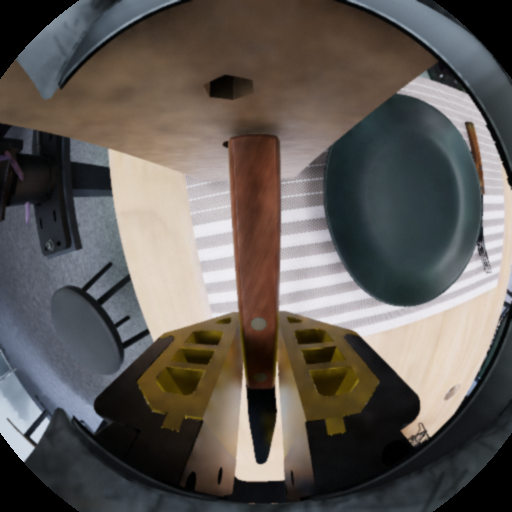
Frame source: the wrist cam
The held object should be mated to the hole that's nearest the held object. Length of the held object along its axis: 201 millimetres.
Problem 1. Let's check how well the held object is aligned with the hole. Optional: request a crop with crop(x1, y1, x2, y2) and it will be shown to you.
crop(130, 40, 400, 310)
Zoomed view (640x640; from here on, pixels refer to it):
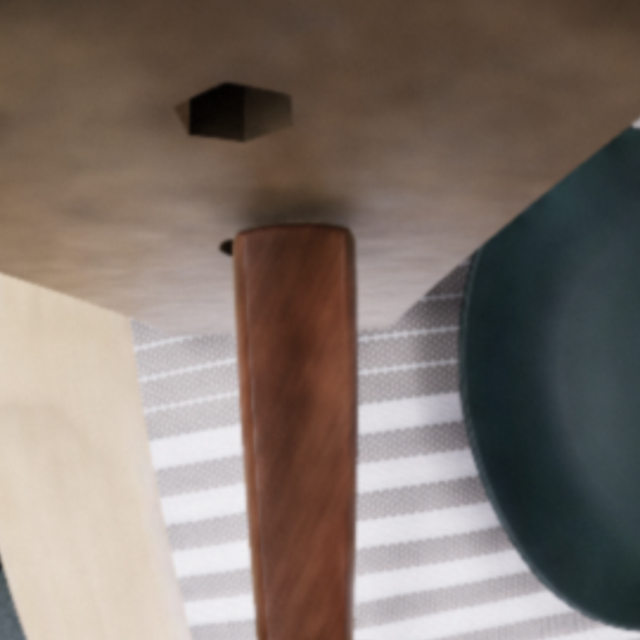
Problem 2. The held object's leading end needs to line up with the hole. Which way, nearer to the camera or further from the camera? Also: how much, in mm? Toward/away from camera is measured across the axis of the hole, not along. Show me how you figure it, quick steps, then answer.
Leading end at [293, 224], hole at [274, 246]
Gap along the axis ≈ 0.6 mm
Pushed straight in, it lands at [293, 220]
Its miss has a component of 24.8 px nearer to the camera
Scale that way ≈ 2.0 px/mm
Offset = 24.8 / 2.0 = 12.4 mm
Answer: 12.4 mm further
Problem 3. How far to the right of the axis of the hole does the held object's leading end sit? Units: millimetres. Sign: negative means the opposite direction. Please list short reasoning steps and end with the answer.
Leading end at [293, 224], hole at [274, 246]
Gap along the axis ≈ 0.6 mm
Pushed straight in, it lands at [293, 220]
Its miss has a component of 19.1 px to the right
Scale that way ≈ 6.83 px/mm
Offset = 19.1 / 6.83 = 2.8 mm
Answer: +2.8
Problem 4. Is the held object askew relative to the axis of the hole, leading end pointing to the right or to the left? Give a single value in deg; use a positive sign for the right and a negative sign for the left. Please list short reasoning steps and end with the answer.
Leading end at [293, 224]
50 mm back along its center line: [303, 581]
If it were straight, that would be at [303, 581]
The difference has a component of 0.1 px to the right
At about 6.96 px/mm, that's 0.1 / 6.96 = 0.0 mm
Its tail end leans asin(0.0 / 50) = 0° that way
Answer: 0
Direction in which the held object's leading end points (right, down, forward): [-0.03, -0.97, -0.23]
